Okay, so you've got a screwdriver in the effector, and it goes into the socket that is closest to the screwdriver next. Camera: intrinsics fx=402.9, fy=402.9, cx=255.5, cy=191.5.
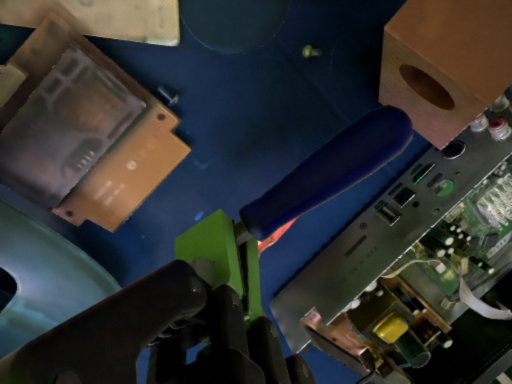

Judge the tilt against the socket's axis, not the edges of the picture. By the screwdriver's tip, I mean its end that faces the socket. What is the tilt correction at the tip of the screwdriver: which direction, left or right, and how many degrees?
Left, 13°
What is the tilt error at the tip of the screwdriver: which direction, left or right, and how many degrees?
Right, 13°
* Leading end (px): [406, 117]
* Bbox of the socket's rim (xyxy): [398, 64, 454, 110]
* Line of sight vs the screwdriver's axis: 76 degrees
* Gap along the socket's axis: 12 mm
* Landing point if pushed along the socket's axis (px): [430, 91]
